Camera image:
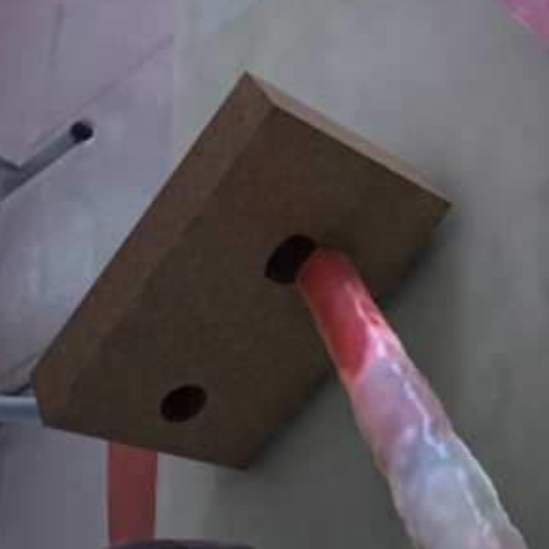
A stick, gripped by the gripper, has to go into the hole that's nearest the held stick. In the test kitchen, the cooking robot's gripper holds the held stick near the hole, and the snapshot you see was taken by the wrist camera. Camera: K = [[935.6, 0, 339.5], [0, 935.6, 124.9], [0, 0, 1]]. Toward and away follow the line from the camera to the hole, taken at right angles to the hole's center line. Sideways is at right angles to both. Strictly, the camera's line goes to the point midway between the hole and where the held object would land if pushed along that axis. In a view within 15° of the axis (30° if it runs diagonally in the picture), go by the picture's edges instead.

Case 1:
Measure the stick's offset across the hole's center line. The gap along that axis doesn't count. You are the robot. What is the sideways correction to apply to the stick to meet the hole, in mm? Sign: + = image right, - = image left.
-7 mm
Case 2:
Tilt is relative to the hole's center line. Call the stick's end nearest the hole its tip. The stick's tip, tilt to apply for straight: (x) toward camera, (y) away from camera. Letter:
x
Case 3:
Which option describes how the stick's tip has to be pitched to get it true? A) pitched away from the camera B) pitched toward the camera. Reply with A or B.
B
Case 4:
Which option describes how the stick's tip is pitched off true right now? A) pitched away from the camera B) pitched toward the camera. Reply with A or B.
A
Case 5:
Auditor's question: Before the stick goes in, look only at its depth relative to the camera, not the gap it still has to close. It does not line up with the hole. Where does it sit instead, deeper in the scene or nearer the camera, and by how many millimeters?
Deeper in the scene, 9 mm
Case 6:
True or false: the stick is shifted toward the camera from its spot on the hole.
False
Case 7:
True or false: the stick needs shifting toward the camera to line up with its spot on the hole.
True
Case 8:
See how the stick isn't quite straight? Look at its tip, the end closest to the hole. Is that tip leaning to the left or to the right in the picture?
Right
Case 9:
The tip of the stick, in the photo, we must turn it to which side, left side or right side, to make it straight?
left
